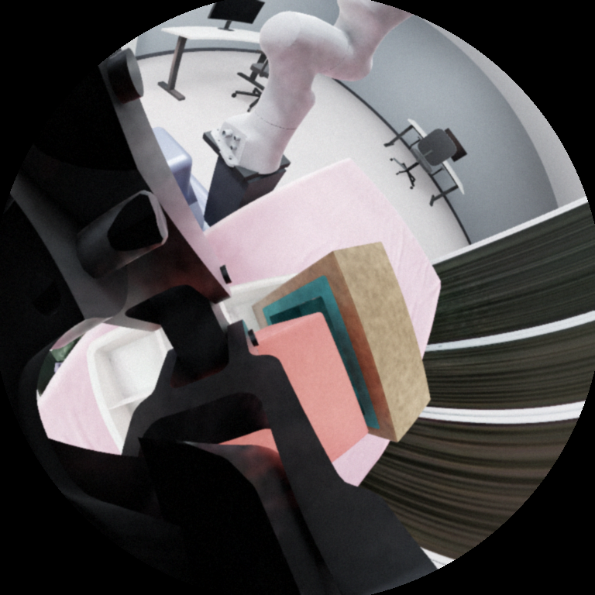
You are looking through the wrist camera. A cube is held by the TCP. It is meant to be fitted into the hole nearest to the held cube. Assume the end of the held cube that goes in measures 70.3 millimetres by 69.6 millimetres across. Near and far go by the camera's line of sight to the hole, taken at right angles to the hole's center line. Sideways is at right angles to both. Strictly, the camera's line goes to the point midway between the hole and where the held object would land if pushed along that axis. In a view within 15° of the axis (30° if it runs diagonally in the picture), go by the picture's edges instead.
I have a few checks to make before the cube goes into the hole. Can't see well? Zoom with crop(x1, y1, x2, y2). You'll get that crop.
crop(240, 250, 510, 520)
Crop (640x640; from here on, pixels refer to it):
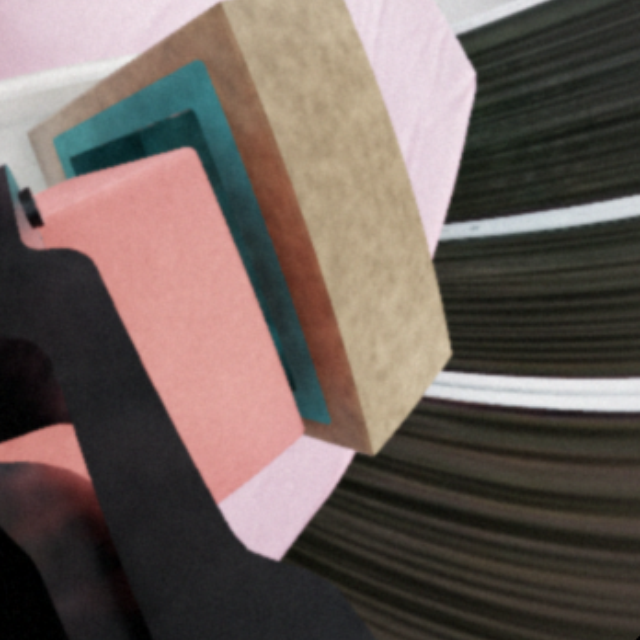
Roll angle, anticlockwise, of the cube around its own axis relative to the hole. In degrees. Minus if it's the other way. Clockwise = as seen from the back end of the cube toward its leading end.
0
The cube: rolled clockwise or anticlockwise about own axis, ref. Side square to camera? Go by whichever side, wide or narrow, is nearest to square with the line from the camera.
Clockwise
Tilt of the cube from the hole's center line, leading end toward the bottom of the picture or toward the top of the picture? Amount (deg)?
Up, 1 degree
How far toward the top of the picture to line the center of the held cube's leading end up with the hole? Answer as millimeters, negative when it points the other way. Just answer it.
7.9
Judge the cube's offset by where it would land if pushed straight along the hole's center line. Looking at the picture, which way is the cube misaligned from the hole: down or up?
Down
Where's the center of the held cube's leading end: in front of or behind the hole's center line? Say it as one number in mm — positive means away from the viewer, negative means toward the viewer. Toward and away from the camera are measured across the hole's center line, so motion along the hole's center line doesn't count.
-7.8
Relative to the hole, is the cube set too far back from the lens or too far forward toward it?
Too far forward toward the lens, 7.8 mm.
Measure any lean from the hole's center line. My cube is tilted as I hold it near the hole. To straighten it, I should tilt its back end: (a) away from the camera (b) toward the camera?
b
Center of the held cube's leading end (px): (174, 288)
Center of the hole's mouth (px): (164, 260)
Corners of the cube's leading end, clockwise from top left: (76, 176), (197, 142), (310, 430), (161, 365)
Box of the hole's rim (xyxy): [68, 106, 297, 393]
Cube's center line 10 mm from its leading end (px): (142, 307)
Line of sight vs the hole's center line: 63 degrees
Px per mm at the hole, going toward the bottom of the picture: 3.6
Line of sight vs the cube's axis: 67 degrees
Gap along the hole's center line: 5.5 mm
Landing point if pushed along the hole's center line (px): (191, 278)
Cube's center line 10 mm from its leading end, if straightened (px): (143, 306)
